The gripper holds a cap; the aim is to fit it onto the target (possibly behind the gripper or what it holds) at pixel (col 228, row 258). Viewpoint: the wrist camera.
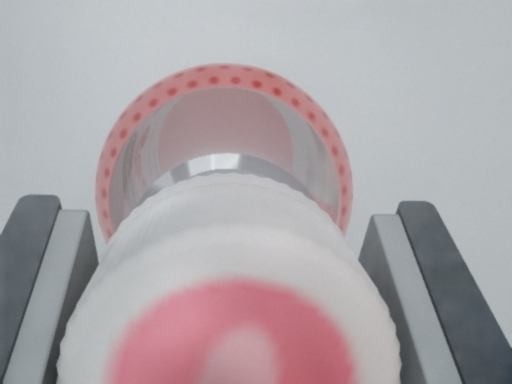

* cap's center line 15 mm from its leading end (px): (233, 374)
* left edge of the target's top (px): (121, 263)
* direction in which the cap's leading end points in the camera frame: [-0.08, -0.26, 0.96]
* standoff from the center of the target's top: 15.5 mm
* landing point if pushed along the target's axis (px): (227, 259)
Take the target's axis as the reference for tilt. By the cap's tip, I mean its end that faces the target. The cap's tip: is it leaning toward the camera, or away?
toward
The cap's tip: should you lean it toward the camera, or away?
away
